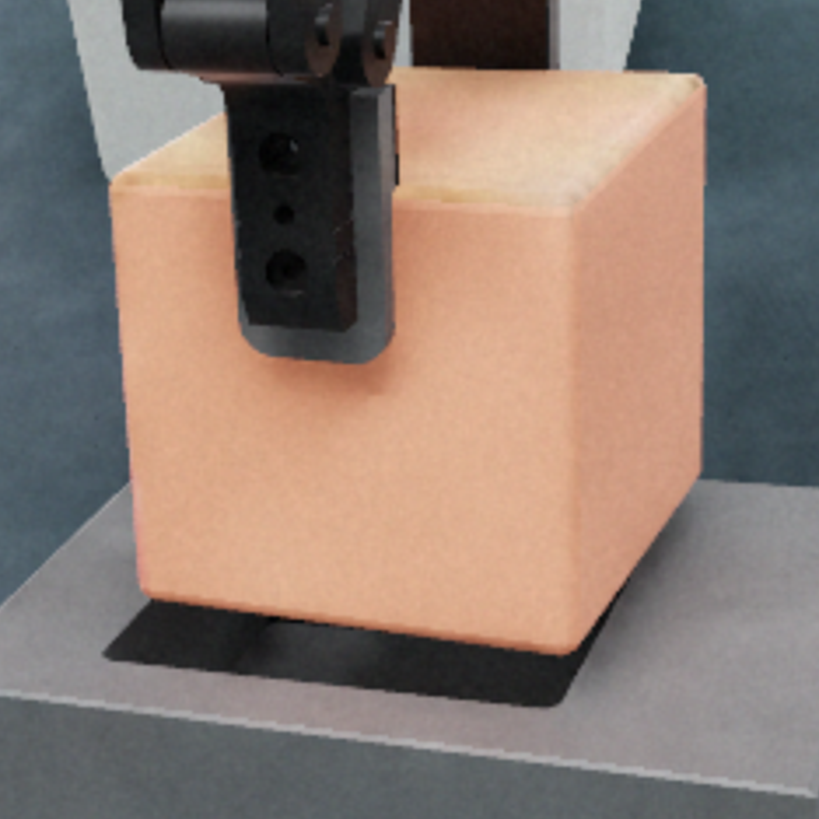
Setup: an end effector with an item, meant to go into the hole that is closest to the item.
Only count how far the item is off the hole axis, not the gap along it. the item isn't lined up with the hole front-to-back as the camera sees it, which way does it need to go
forward, toward the camera
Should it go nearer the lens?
Yes
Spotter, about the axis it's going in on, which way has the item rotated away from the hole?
Clockwise
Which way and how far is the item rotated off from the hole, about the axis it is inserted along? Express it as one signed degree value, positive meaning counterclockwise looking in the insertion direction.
-3.5°
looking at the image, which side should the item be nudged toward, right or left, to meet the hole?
left
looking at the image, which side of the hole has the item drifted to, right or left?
right
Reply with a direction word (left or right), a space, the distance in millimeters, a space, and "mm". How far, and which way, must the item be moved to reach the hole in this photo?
left 5.9 mm
